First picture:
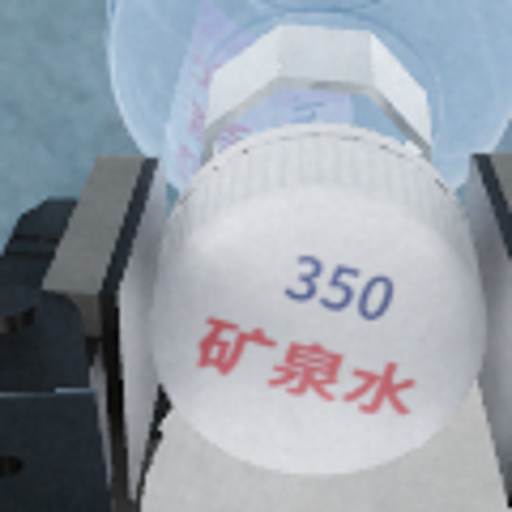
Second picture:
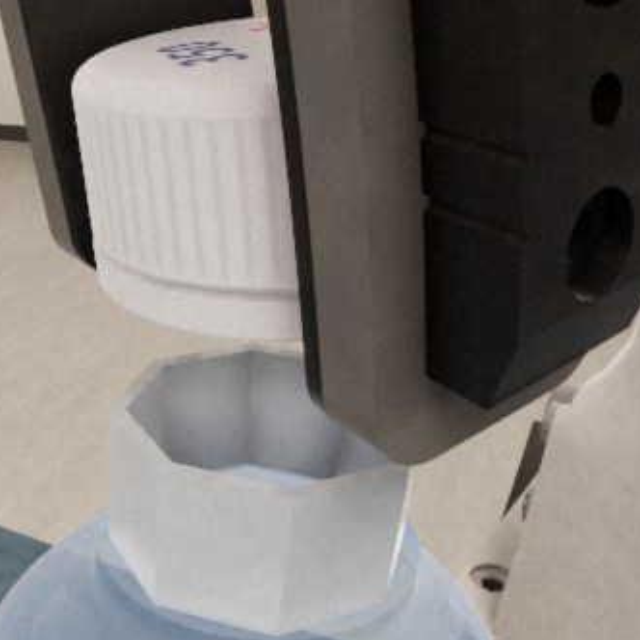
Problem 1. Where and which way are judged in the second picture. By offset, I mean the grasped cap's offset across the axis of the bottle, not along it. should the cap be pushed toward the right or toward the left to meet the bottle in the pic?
toward the left

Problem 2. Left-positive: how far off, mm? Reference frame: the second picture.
-1.5 mm

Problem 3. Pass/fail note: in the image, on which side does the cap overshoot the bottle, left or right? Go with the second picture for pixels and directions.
Right

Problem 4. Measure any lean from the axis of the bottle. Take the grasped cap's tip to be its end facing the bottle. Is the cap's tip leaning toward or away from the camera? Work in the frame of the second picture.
It's leaning away from the camera.

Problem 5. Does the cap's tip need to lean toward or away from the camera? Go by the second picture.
It needs to lean toward the camera.

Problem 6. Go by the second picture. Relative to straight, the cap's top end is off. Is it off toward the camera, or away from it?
toward

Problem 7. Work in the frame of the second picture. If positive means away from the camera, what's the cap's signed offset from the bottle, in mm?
+1.8 mm

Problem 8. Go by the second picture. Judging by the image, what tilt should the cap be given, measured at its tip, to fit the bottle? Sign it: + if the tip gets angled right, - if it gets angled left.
-7°

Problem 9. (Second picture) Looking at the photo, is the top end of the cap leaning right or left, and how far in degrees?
Left, 7°

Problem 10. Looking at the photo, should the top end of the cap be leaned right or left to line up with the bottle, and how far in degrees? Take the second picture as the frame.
Right, 7°
